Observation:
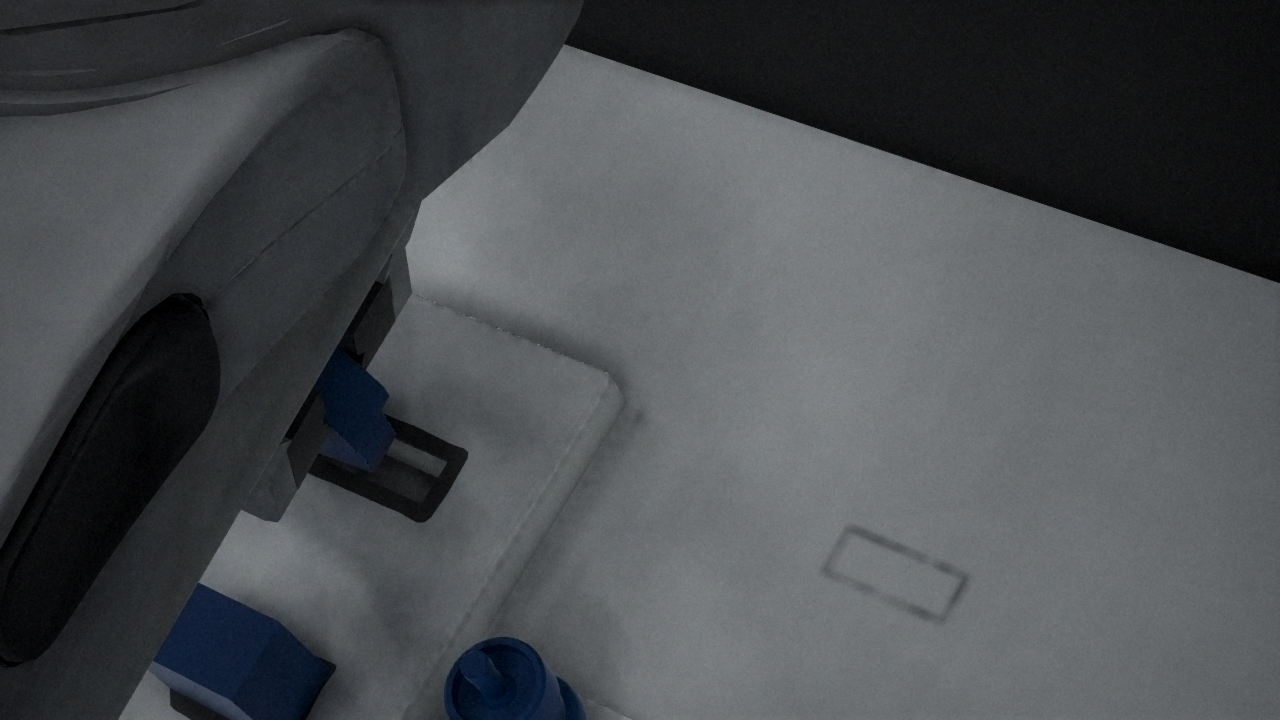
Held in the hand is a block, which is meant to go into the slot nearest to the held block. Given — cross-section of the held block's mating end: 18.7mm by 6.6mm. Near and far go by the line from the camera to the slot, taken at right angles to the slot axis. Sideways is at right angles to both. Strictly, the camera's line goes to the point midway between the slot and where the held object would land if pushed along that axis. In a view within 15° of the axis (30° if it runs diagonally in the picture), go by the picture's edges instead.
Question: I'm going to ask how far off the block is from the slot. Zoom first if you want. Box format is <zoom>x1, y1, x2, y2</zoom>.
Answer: <zoom>200, 240, 530, 570</zoom>
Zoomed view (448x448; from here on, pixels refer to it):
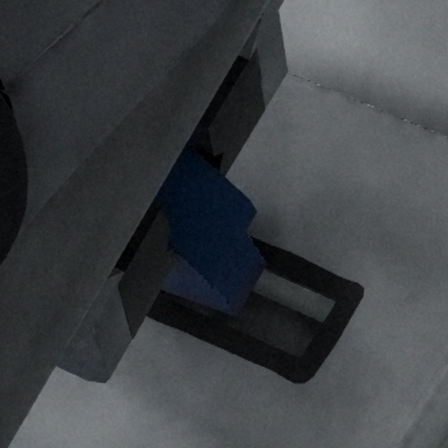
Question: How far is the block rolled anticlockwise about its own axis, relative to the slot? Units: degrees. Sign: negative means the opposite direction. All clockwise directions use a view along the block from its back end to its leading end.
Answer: 5
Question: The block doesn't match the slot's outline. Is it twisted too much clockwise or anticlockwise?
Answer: anticlockwise
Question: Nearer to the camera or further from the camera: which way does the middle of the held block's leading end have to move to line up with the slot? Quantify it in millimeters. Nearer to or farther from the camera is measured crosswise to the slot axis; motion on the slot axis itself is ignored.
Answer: Nearer, 6.3 mm
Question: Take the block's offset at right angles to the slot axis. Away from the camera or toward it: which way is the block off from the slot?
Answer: away
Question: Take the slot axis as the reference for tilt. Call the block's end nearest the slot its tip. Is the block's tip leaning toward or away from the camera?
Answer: It's leaning away from the camera.
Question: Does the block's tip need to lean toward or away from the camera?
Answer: It needs to lean toward the camera.
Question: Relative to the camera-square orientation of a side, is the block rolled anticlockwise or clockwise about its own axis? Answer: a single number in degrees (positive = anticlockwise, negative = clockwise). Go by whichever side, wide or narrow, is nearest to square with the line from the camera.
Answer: 31
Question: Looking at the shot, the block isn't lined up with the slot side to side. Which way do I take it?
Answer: Right
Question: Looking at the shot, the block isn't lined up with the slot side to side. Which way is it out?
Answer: Left
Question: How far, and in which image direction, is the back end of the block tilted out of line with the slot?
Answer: 4° to the right
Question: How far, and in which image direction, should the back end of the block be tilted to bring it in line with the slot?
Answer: 4° to the left
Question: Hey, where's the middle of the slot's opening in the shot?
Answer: (247, 296)
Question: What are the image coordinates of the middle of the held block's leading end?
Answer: (177, 263)
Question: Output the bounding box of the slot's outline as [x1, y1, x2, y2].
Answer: [157, 235, 338, 359]
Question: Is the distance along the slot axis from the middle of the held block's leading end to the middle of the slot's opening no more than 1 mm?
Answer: No
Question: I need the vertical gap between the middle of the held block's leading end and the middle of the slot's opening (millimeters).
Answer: 3.8 mm
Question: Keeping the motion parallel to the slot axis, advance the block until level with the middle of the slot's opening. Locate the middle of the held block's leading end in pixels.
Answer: (191, 280)
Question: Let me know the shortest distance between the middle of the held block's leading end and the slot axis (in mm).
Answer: 7.1 mm
